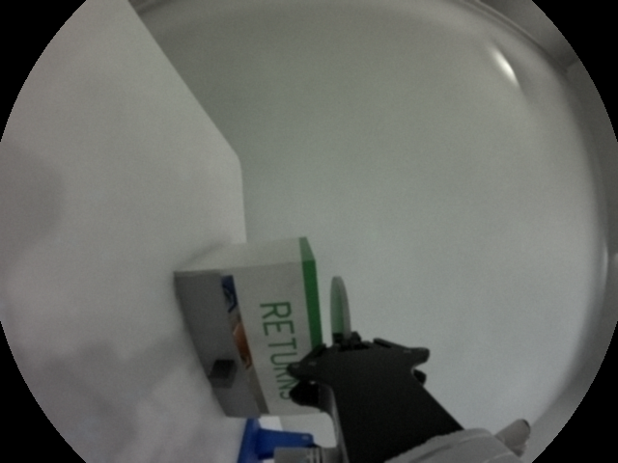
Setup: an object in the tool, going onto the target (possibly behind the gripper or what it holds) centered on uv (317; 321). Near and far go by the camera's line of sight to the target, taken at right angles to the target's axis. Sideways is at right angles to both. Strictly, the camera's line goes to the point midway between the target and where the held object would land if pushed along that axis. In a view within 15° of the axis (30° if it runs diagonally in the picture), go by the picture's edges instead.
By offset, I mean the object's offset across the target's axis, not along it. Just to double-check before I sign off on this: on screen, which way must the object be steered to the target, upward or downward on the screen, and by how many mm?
Upward, 7.1 mm
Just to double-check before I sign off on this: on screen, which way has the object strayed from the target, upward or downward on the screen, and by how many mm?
Downward, 7.1 mm
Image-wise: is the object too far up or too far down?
Too far down
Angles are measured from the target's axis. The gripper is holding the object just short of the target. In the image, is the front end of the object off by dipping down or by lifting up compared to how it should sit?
up
